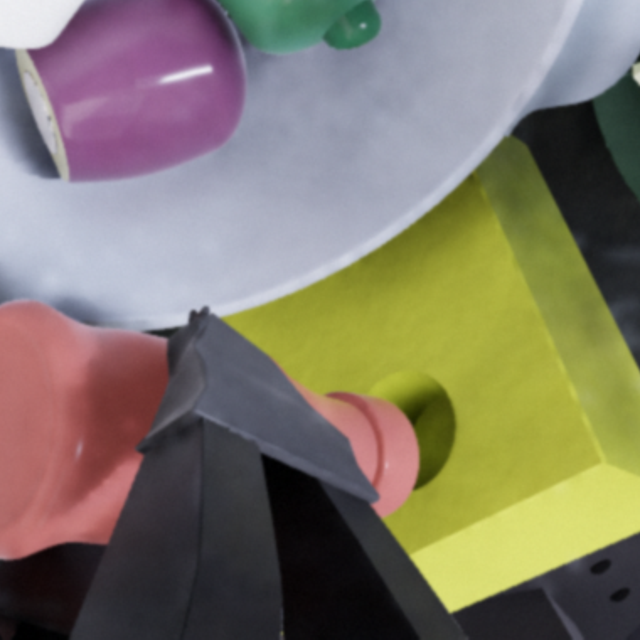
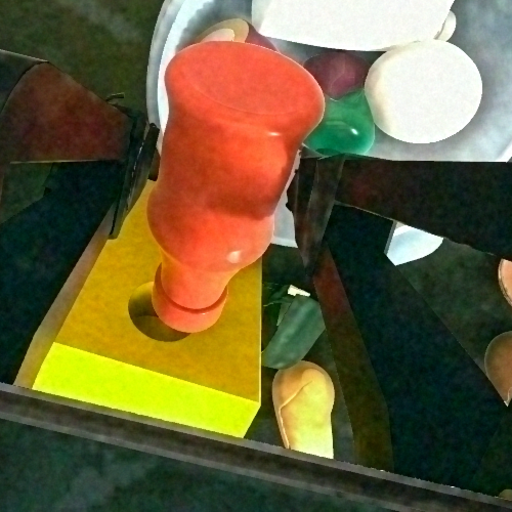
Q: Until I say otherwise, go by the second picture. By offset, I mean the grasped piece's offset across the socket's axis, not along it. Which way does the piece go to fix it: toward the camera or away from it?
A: Away from the camera, 11.5 mm.
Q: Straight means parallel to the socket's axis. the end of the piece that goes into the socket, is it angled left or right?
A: right
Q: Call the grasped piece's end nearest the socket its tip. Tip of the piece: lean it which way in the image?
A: Left
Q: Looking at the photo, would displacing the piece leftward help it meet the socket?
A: Yes
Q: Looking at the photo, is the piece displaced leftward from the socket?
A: No
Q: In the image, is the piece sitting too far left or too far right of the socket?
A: Right
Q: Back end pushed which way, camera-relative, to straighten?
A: Away from the camera.
